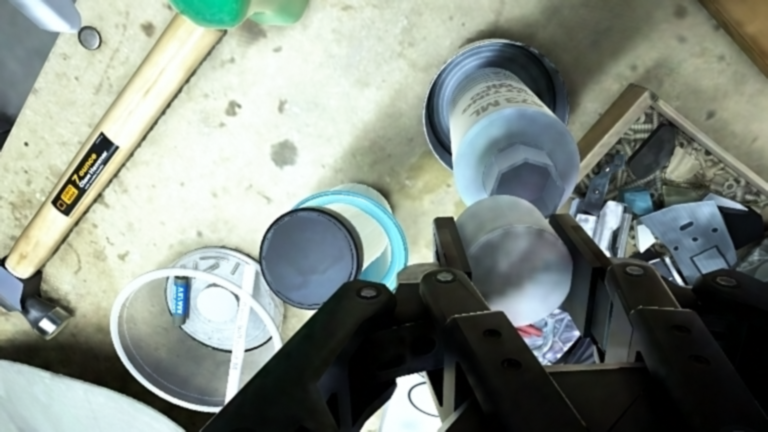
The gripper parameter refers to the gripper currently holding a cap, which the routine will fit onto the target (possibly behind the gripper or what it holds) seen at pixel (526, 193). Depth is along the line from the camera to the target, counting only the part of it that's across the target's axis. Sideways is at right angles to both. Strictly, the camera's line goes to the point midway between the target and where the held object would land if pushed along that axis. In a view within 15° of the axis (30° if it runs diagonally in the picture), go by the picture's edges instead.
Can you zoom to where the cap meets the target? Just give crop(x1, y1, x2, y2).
crop(360, 100, 600, 340)
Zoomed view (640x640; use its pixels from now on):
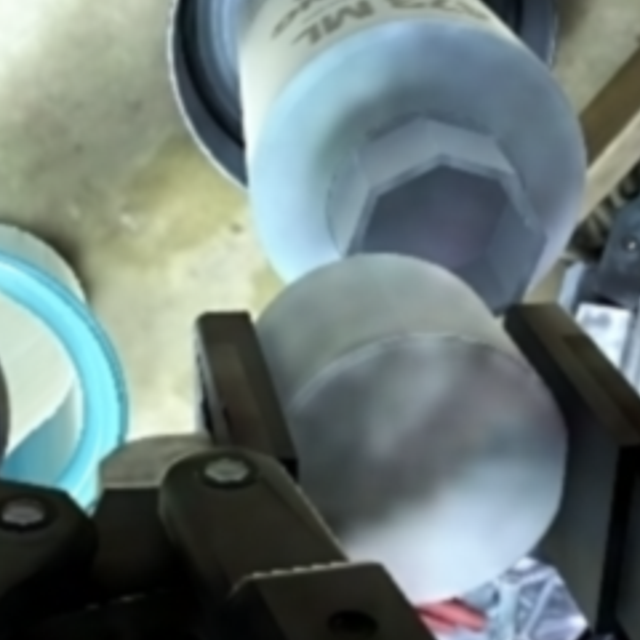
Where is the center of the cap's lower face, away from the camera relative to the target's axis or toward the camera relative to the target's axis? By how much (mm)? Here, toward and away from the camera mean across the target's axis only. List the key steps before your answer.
Leading end at (368, 377), target at (444, 249)
Gap along the axis ≈ 26.7 mm
Pushed straight on, it lands at (349, 297)
Its miss has a component of 16.0 px away from the camera
Scale that way ≈ 6.76 px/mm
Offset = 16.0 / 6.76 = 2.4 mm
Answer: Away, 2.4 mm
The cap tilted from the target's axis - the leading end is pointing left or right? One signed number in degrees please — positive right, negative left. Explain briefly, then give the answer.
Leading end at (368, 377)
20 mm back along its center line: (406, 453)
If it were straight, that would be at (387, 454)
The difference has a component of 17.9 px right
At about 9.36 px/mm, that's 17.9 / 9.36 = 1.9 mm
Its rear end leans asin(1.9 / 20) = 5° that way, so its leading end points left
Answer: -5
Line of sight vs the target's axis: 22 degrees
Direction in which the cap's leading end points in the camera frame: [0.00, -0.37, 0.93]
